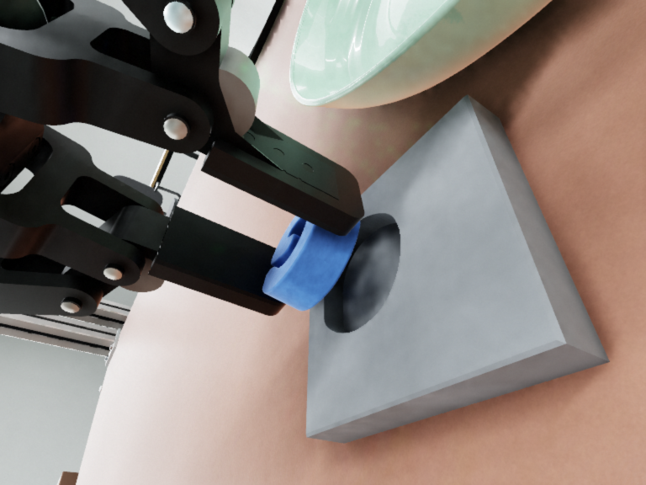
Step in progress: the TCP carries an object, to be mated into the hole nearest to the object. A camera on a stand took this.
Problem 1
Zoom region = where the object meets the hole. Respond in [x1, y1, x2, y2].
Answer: [190, 140, 430, 380]
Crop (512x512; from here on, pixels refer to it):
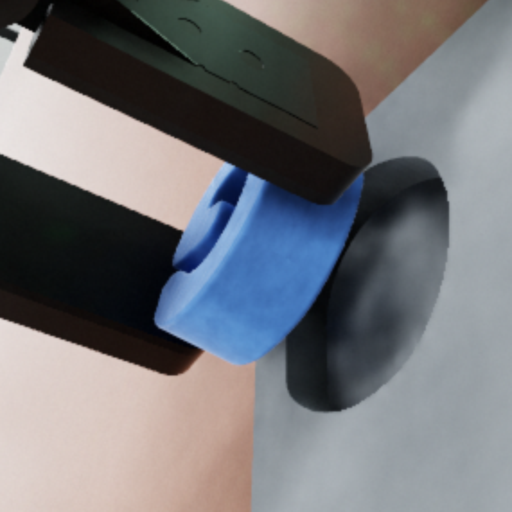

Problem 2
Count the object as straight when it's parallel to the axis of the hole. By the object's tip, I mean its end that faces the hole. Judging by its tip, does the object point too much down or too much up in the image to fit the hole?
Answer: down

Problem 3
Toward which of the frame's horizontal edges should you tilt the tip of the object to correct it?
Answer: Toward the top edge

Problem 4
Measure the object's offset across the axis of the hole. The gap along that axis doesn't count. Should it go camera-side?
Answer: Yes.

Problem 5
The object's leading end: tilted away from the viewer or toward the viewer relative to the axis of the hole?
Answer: toward

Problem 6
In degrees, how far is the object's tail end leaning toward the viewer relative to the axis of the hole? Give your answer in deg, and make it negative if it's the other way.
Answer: -9
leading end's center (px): [293, 260]
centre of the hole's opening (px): [357, 283]
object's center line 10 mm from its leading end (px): [229, 224]
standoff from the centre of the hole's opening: 7 mm
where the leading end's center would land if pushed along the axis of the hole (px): [334, 276]
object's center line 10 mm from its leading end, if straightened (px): [228, 234]
